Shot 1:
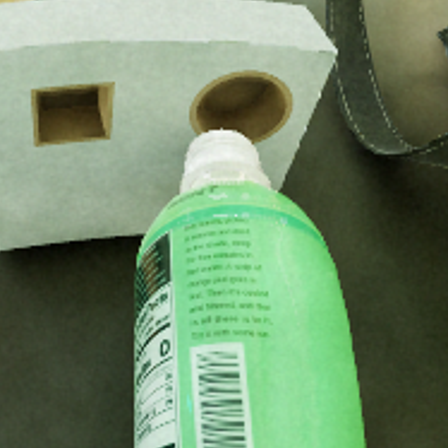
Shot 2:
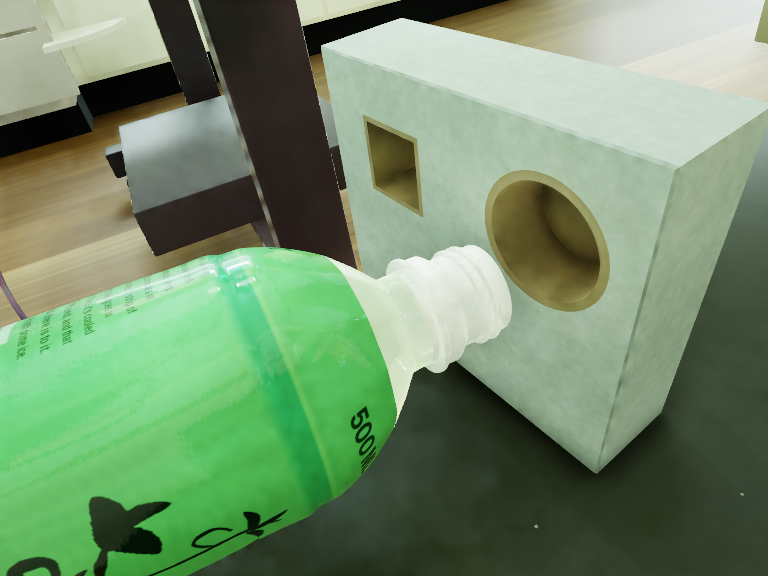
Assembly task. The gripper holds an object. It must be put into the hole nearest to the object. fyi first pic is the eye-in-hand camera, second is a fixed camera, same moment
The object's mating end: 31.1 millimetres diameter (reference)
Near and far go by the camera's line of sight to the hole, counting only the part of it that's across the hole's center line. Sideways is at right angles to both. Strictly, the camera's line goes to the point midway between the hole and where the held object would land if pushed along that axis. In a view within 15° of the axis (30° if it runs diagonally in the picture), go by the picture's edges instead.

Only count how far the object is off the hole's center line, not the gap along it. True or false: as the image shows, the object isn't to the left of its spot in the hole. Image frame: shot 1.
False
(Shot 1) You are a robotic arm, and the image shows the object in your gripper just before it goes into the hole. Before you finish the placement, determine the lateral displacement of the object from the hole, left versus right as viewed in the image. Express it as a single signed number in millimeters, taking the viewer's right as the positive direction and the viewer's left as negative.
-13.8 mm
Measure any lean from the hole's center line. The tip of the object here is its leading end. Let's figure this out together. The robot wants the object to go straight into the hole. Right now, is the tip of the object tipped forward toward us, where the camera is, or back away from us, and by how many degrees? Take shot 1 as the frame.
Back away from us, 6 degrees.
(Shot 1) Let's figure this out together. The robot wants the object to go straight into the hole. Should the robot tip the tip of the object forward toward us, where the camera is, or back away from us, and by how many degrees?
Forward toward us, 6 degrees.
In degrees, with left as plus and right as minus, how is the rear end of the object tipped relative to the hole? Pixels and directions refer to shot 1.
+9°
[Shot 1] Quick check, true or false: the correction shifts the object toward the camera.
True
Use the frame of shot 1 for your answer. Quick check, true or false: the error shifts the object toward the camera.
False
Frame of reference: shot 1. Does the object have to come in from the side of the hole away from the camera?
Yes
